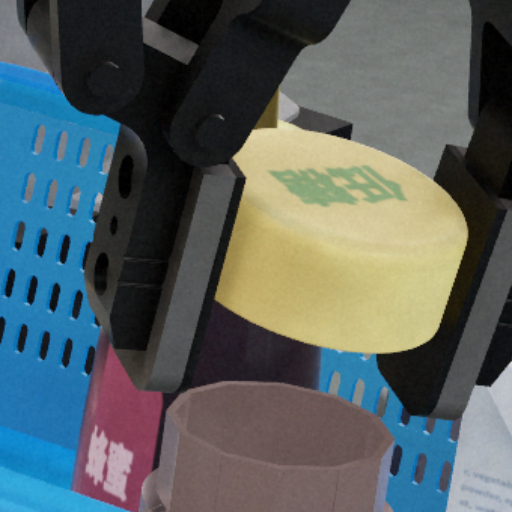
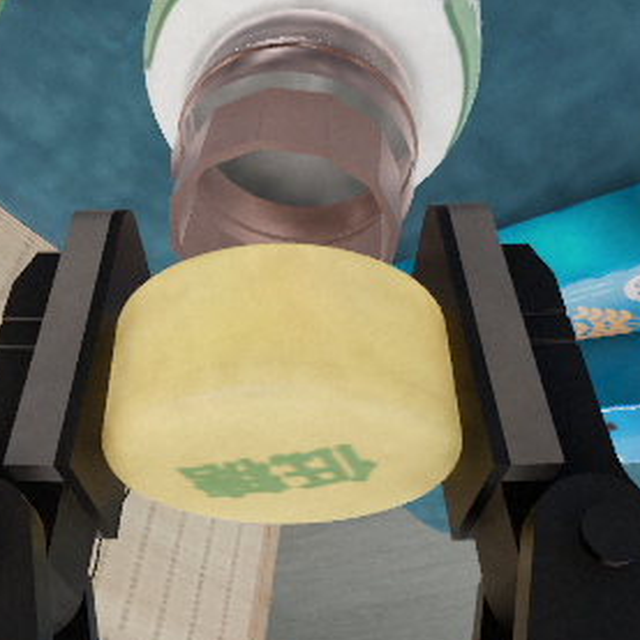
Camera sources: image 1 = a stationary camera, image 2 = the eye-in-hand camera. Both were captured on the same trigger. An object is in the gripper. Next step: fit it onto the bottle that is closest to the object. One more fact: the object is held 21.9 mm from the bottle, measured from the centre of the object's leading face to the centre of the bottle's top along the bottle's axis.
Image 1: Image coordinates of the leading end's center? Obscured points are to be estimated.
(310, 285)

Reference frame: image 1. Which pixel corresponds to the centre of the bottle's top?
(280, 424)

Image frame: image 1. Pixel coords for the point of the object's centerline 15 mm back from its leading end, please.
(338, 197)

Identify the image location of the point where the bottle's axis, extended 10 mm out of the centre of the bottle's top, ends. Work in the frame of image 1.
(289, 363)

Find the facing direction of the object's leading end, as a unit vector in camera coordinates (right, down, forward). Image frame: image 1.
[-0.27, 0.87, 0.41]

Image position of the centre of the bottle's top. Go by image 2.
(281, 239)

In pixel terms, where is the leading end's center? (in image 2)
(280, 345)

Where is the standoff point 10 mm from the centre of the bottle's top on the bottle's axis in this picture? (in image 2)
(273, 287)

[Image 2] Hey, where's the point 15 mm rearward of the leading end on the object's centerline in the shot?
(280, 457)

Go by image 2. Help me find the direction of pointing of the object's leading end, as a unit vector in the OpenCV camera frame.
[0.01, -0.83, 0.55]

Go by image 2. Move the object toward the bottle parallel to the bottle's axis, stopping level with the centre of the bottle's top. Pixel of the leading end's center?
(296, 231)

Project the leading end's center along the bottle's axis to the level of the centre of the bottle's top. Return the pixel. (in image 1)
(290, 419)

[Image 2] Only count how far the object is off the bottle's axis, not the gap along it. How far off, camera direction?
2.1 mm too close to the camera.

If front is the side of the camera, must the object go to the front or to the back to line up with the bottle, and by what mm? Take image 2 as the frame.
To the back, 2.1 mm.

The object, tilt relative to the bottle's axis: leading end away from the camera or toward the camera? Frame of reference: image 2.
Toward

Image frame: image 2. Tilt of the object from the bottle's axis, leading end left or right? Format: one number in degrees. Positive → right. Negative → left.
-7.2

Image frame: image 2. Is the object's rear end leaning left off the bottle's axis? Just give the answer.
No

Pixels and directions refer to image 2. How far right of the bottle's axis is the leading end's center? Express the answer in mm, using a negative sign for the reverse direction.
2.0

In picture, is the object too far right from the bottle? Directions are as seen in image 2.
Yes

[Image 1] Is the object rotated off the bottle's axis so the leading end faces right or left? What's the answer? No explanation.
Left
